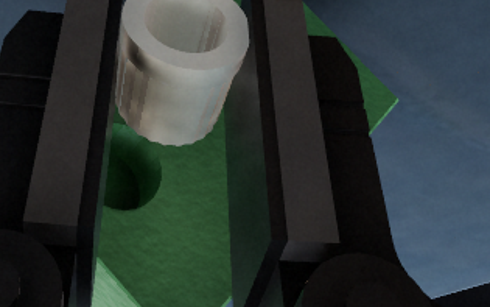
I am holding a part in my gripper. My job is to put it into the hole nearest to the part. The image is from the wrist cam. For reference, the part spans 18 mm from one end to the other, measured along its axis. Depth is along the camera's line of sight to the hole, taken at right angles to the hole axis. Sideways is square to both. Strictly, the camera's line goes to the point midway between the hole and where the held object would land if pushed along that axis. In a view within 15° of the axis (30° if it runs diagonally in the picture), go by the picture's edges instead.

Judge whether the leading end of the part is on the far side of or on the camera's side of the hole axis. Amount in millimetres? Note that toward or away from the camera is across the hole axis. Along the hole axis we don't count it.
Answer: Camera's side, 5 mm

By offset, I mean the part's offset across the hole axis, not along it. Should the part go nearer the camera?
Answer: No

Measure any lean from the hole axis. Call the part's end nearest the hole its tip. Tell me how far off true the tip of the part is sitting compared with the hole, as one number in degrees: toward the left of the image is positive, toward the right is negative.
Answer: -16°

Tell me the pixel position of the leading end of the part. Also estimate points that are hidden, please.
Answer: [165, 111]

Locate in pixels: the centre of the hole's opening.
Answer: [118, 165]

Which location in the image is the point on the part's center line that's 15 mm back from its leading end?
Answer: [184, 37]

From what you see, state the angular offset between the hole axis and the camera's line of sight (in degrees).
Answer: 31°

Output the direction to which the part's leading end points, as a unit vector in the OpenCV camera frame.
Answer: [-0.17, 0.68, 0.71]

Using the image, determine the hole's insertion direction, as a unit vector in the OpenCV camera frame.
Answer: [-0.40, 0.53, 0.75]

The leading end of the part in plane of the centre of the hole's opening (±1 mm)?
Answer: No

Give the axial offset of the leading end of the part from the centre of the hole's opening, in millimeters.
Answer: 28 mm

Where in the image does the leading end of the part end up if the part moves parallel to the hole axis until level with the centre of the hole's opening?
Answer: [100, 187]

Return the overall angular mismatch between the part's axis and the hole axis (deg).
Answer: 16°
